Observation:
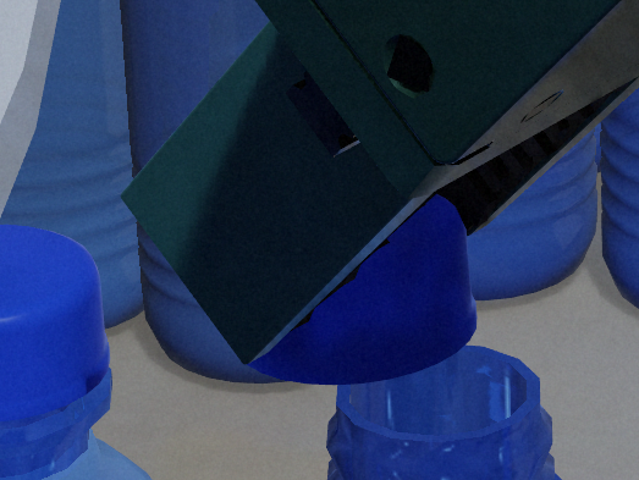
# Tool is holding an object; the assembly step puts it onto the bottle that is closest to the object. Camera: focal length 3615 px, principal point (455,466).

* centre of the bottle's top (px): (438,391)
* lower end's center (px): (355,330)
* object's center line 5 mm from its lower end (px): (351,292)
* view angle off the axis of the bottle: 61.4°
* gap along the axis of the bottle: 3 mm
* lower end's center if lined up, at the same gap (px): (437,369)
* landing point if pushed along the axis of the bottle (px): (356,351)

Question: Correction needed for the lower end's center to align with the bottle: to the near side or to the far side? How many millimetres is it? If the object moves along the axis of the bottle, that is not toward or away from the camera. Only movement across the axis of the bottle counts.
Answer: near side, 11 mm

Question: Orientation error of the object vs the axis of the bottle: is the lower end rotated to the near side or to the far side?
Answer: near side

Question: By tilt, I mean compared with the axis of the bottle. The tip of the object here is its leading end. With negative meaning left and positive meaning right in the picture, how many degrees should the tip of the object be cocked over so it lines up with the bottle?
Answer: -3.0°
